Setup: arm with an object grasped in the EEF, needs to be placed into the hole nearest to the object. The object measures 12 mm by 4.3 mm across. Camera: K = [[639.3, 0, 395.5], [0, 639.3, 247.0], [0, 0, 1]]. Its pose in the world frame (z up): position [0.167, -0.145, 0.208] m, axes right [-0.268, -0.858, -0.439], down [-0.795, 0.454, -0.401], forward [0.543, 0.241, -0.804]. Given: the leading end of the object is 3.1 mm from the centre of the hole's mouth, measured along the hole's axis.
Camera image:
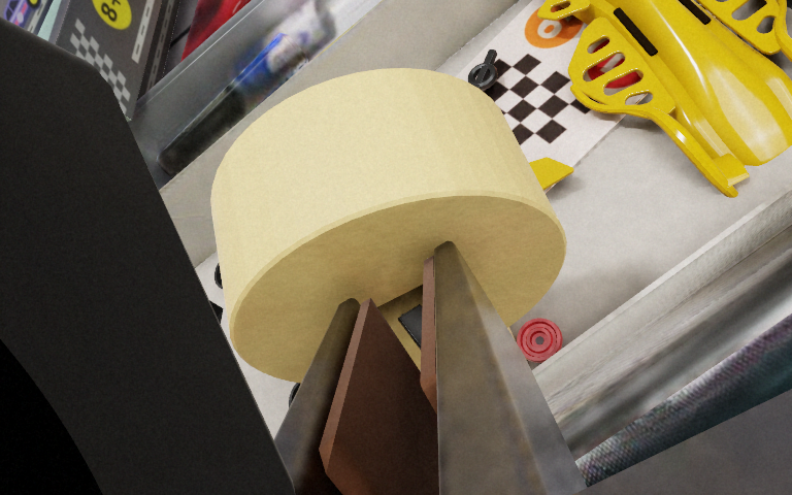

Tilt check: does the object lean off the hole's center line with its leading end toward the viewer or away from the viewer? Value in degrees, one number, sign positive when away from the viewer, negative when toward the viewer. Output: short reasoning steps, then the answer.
If it were straight, the object would be seen about 63° from end-on
It's seen about 72° from end-on
Its back end leans 72 - 63 = 9° away from the viewer, so its leading end points toward the viewer
=> -9
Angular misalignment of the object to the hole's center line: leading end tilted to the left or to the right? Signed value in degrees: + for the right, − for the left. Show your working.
Leading end at (424, 305)
10 mm back along its center line: (446, 351)
If it were straight, that would be at (439, 350)
The difference has a component of 6.0 px to the right
At about 5.36 px/mm, that's 6.0 / 5.36 = 1.1 mm
Its back end leans asin(1.1 / 10) = 6° that way, so its leading end points to the left
=> -6
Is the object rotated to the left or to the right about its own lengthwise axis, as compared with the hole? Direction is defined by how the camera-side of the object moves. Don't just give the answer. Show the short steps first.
Across its leading end, its midline runs from (395, 316) to (452, 294)
Matched to the hole, that would run from (398, 320) to (450, 290)
So it's rolled about 25° to the right
=> Right
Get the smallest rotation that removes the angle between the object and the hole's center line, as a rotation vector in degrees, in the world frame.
[0, 10, -4]
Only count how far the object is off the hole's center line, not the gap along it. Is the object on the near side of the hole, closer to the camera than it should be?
Yes
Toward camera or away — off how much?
4.2 mm toward the camera.
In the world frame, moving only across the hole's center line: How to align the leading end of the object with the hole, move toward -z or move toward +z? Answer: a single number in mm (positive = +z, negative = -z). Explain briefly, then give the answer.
Move to the right ≈ -3.6 mm, along [0.00, -0.96, -0.29]
Move away from the viewer ≈ 4.2 mm, along [0.00, 0.29, -0.96]
z: -3.6 × -0.29 + 4.2 × -0.96 = -3.0 mm
=> -3.0
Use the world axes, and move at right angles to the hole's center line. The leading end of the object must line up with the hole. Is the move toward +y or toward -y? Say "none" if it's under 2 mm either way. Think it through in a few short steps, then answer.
Move to the right ≈ -3.6 mm, along [0.00, -0.96, -0.29]
Move away from the viewer ≈ 4.2 mm, along [0.00, 0.29, -0.96]
y: -3.6 × -0.96 + 4.2 × 0.29 = 4.7 mm
=> +y
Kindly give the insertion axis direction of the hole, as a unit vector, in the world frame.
[1.00, 0.00, 0.00]
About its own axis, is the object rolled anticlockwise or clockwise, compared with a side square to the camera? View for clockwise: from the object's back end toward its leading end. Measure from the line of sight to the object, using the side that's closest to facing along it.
Clockwise
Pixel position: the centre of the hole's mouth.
(405, 307)
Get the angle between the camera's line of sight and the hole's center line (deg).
62
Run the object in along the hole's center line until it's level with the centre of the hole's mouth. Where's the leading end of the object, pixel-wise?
(419, 291)
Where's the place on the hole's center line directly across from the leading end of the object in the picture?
(409, 320)
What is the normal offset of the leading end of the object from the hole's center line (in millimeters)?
5.6
